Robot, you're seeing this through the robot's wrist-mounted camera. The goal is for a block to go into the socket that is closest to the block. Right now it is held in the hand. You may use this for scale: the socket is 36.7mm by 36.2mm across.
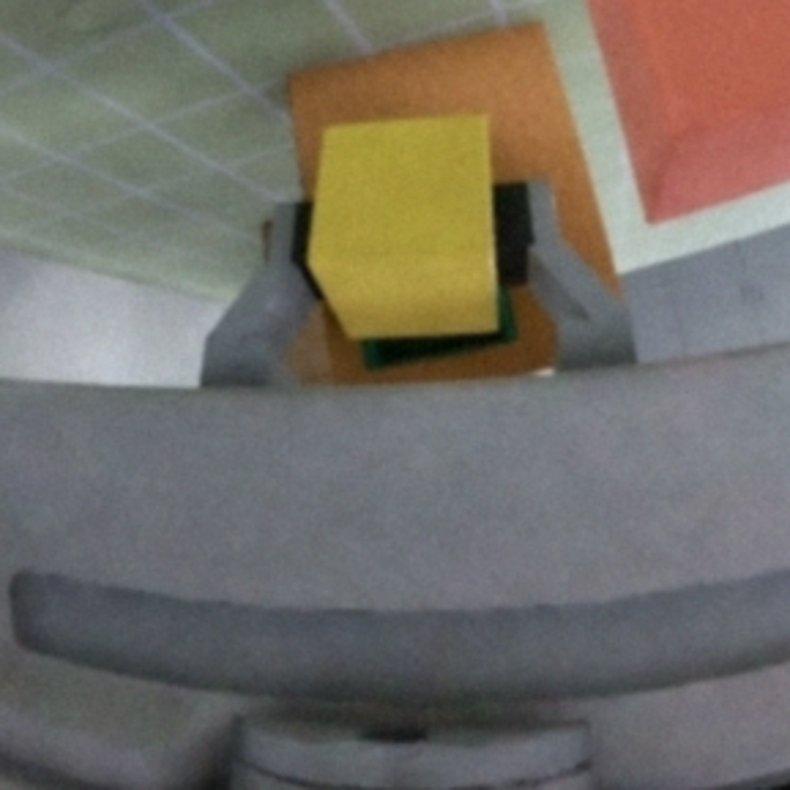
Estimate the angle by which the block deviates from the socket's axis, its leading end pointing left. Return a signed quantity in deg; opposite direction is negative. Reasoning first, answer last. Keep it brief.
Leading end at [423, 270]
30 mm back along its center line: [405, 200]
If it were straight, that would be at [413, 242]
The difference has a component of 8.0 px left
At about 5.15 px/mm, that's 8.0 / 5.15 = 1.6 mm
Its back end leans asin(1.6 / 30) = 3° that way, so its leading end points right
Answer: -3
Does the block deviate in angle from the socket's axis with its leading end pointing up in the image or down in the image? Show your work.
Leading end at [423, 270]
30 mm back along its center line: [405, 200]
If it were straight, that would be at [413, 242]
The difference has a component of 43.9 px up in the image
At about 4.98 px/mm, that's 43.9 / 4.98 = 8.8 mm
Its back end leans asin(8.8 / 30) = 17° that way, so its leading end points down in the image
Answer: Down
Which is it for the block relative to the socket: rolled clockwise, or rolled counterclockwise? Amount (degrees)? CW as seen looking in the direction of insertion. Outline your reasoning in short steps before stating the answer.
Across its leading end, its midline runs from [351, 274] to [496, 266]
Matched to the socket, that would run from [351, 284] to [494, 255]
So it's rolled about 10° clockwise
Answer: Clockwise, 10°
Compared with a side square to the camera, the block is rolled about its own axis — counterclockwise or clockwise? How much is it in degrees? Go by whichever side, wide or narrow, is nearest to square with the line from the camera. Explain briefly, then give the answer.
Across its leading end, its midline runs from [351, 274] to [496, 266]
Square to the camera, that would run from [352, 288] to [493, 252]
So it's rolled about 13° clockwise
Answer: Clockwise, 13°
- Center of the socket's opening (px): [428, 283]
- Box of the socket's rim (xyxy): [347, 203, 512, 365]
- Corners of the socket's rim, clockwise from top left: [347, 231], [482, 203], [512, 336], [370, 365]
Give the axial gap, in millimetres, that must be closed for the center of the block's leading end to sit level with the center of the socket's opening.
Can't tell exactly from nearly end-on: roughly 15 to 34 mm. A side view would settle it.
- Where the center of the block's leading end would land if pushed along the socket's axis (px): [427, 283]
